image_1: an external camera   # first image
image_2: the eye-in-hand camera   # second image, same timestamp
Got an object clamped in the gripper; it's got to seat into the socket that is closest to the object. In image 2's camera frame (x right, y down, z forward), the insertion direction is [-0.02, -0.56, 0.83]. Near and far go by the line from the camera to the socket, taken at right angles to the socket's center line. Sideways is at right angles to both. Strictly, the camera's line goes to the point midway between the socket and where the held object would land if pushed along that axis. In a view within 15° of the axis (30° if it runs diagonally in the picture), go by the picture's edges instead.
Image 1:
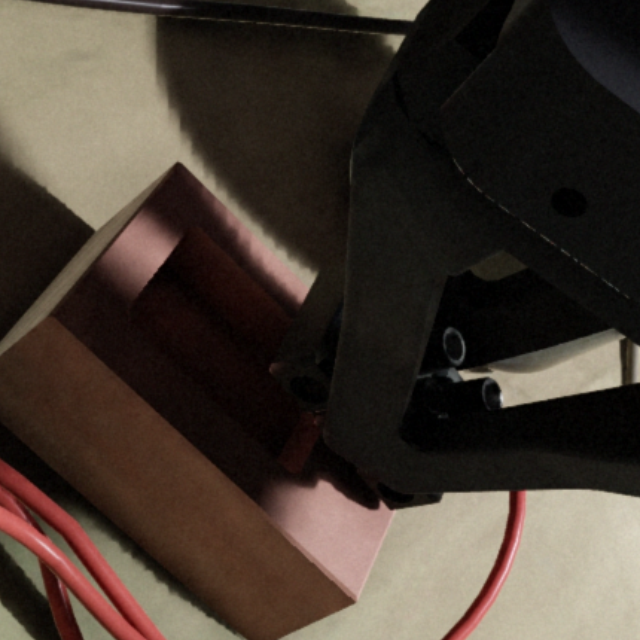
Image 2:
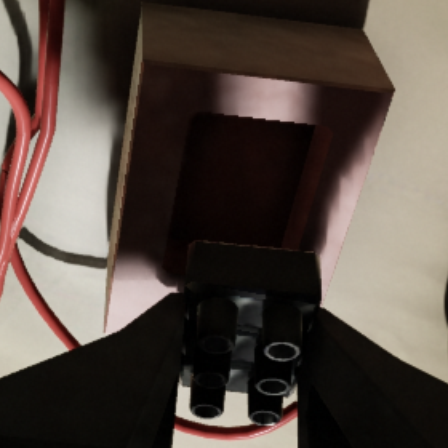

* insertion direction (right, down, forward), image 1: [-0.68, 0.44, 0.59]
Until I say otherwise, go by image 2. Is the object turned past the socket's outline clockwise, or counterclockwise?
counterclockwise
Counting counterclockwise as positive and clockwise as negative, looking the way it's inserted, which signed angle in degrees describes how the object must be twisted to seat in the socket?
-6°
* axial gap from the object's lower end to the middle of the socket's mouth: 5.8 mm
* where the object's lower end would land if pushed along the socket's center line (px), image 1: (326, 407)
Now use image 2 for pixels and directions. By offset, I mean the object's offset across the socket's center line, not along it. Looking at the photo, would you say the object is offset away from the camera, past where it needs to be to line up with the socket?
Yes
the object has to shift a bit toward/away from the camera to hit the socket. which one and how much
toward, 15.8 mm
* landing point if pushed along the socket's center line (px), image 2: (241, 275)
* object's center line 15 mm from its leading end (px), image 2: (242, 375)
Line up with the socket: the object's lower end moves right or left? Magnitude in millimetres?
right, 2.1 mm
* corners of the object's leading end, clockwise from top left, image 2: (189, 235), (321, 248), (293, 352), (180, 340)
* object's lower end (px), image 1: (352, 391)
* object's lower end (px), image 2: (245, 298)
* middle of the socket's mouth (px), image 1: (244, 347)
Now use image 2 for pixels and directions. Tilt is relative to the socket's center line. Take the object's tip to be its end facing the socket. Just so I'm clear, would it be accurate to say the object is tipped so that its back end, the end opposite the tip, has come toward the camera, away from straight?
No
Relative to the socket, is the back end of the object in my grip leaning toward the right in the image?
No
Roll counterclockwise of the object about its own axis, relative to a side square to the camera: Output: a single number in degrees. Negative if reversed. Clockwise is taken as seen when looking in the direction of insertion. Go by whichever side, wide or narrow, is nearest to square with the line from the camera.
-5
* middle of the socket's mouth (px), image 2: (242, 204)
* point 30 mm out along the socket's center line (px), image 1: (383, 251)
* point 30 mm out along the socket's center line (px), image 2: (264, 331)
